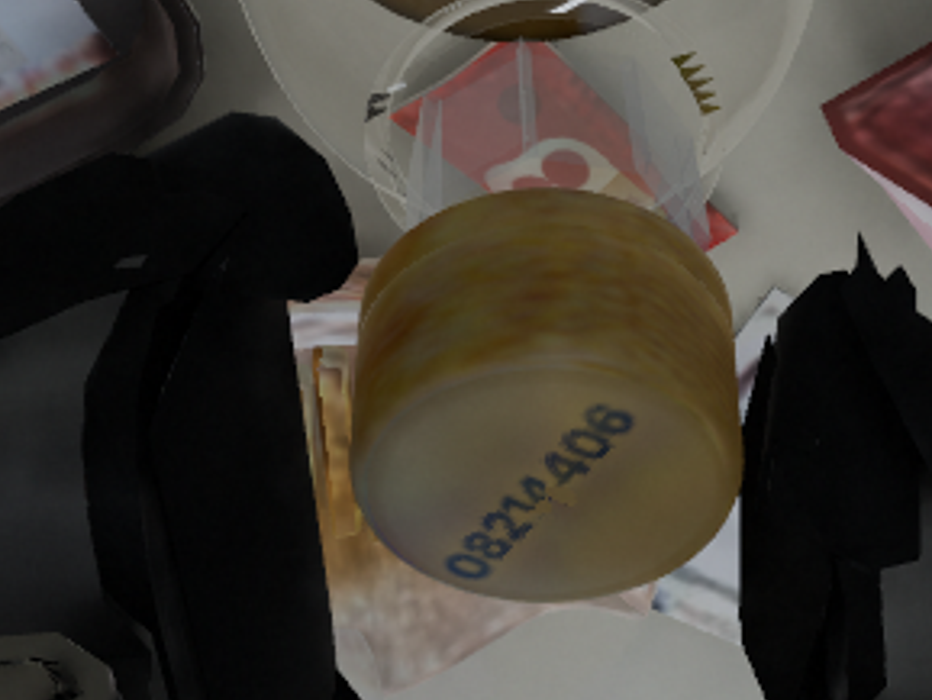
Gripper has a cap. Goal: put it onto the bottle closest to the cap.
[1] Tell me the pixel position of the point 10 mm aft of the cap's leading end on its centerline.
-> [547, 421]
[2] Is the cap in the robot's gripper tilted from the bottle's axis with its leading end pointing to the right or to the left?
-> Right
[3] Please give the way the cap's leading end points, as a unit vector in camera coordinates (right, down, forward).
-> [-0.04, -0.74, 0.67]
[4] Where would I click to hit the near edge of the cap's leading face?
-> [536, 182]
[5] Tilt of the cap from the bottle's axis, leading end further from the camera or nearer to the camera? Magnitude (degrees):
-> 2 degrees nearer
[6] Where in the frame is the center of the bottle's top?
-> [558, 265]
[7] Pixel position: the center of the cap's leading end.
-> [546, 328]
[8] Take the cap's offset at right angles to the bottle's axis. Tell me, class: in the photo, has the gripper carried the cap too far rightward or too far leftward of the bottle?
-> It has carried it too far leftward.
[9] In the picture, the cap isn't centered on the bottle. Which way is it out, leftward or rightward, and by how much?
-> Leftward, 1.2 mm
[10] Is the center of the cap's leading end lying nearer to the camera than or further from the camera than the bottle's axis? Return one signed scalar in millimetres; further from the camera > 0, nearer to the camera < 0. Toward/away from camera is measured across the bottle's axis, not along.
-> 5.1
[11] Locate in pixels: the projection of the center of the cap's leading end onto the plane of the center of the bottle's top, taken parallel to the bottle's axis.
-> [546, 315]
